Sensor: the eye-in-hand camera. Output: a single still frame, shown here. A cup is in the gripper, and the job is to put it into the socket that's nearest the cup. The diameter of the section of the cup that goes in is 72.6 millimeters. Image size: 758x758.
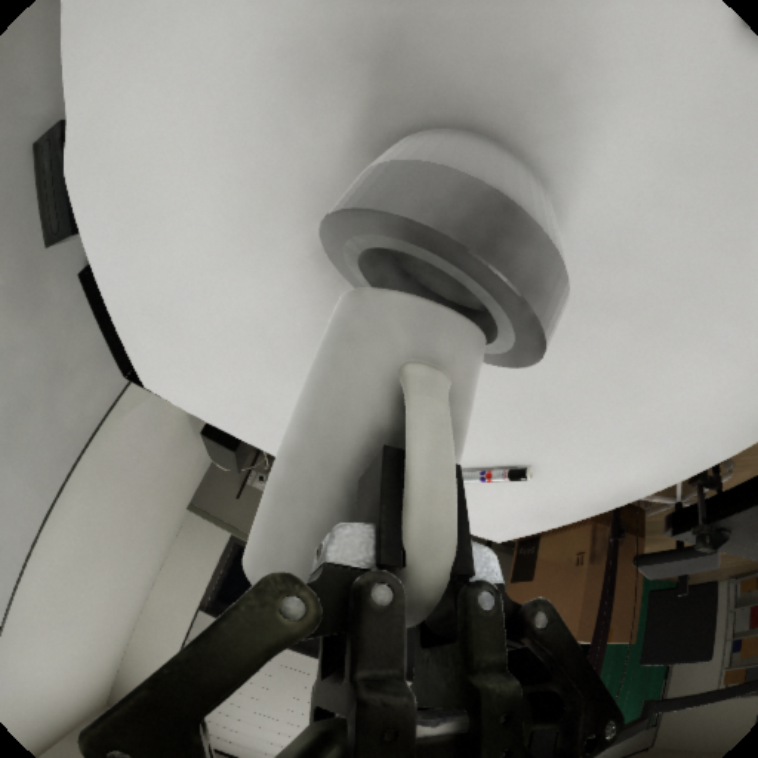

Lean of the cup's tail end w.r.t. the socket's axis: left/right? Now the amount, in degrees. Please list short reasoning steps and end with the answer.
Leading end at (412, 321)
50 mm back along its center line: (379, 426)
If it were straight, that would be at (354, 415)
The difference has a component of 27.2 px right
At about 2.26 px/mm, that's 27.2 / 2.26 = 12.0 mm
Its tail end leans asin(12.0 / 50) = 14° that way, so its leading end points left
Answer: Right, 14°

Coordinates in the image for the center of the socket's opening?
(425, 300)

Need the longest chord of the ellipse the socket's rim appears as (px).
161 px

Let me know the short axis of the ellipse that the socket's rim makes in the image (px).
57 px

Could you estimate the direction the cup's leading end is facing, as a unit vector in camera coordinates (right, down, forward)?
[0.30, -0.95, 0.10]

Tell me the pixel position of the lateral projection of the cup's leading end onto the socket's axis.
(413, 319)

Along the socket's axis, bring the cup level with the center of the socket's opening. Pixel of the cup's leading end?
(424, 302)
